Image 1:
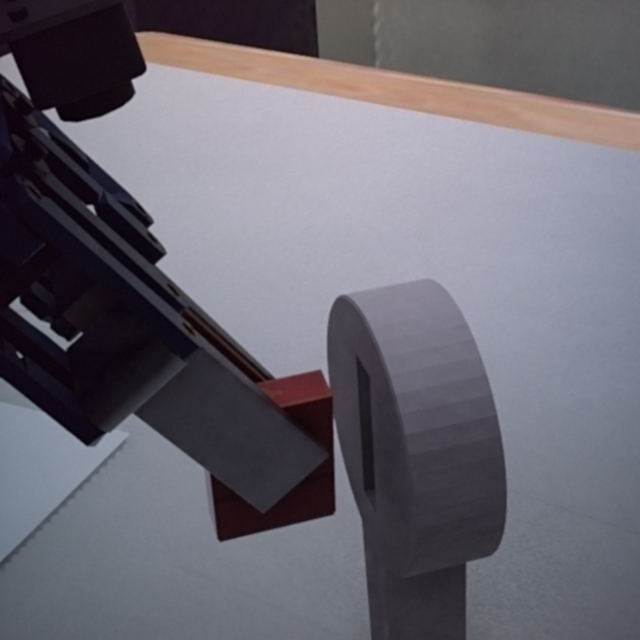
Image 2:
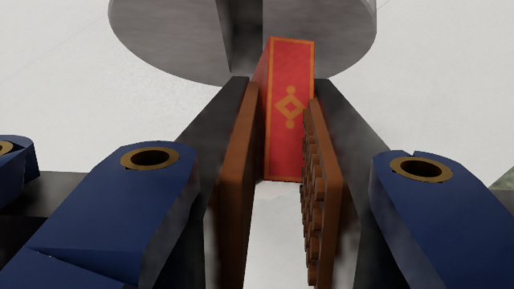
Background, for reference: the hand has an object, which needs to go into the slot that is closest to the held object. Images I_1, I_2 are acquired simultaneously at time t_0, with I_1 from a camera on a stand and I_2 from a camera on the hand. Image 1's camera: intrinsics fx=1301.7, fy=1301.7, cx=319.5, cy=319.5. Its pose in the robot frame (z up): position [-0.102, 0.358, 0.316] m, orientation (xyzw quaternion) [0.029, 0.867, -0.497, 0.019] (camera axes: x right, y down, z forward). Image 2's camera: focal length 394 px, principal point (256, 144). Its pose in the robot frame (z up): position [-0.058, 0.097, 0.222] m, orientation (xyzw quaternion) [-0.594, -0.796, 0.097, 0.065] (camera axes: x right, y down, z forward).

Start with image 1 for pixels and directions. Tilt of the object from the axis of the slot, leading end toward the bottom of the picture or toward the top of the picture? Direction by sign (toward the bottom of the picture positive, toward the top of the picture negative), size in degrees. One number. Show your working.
Leading end at (329, 444)
30 mm back along its center line: (213, 470)
If it were straight, that would be at (213, 469)
The difference has a component of 1.1 px toward the bottom of the picture
At about 4.03 px/mm, that's 1.1 / 4.03 = 0.3 mm
Its tail end leans asin(0.3 / 30) = 1° that way, so its leading end points toward the top of the picture
Answer: -1
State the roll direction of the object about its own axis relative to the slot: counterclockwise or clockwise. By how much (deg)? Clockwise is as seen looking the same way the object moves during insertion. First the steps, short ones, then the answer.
Across its leading end, its midline runs from (323, 430) to (334, 458)
Matched to the slot, that would run from (323, 433) to (334, 455)
So it's rolled about 10° clockwise
Answer: 10° clockwise
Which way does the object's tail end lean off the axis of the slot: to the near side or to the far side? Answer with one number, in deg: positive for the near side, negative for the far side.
-1
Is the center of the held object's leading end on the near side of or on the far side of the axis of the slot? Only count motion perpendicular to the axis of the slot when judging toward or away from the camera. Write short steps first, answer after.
Image 1: leading end at (329, 444), slot at (366, 435)
Image 2: leading end at (272, 74), slot at (243, 43)
Let g be the gap along the axis, d the offset away from image 1's camera, and s the offset downward in image 1
s ≈ 0.1 mm
In image 1 it looks 9.8 mm out along the axis: 0.98 g + 0.22 d = 9.8
In image 2 it looks 8.4 mm across the axis (right is positive): -0.76 d + 0.65 s = 8.4
Solving: g = 12.5 mm, d = -11.0 mm
Answer: Near side
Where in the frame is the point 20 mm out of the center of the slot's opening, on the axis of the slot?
(293, 451)
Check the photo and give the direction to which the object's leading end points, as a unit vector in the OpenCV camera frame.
[0.96, -0.20, 0.20]
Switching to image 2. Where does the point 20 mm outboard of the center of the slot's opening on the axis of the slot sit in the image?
(239, 107)
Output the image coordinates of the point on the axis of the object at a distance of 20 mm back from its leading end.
(269, 146)
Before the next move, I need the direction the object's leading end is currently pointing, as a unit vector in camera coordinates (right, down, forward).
[0.05, -0.97, 0.22]
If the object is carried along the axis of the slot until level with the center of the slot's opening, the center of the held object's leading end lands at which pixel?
(274, 33)
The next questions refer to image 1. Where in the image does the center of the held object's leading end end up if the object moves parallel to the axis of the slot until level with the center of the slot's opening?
(376, 434)
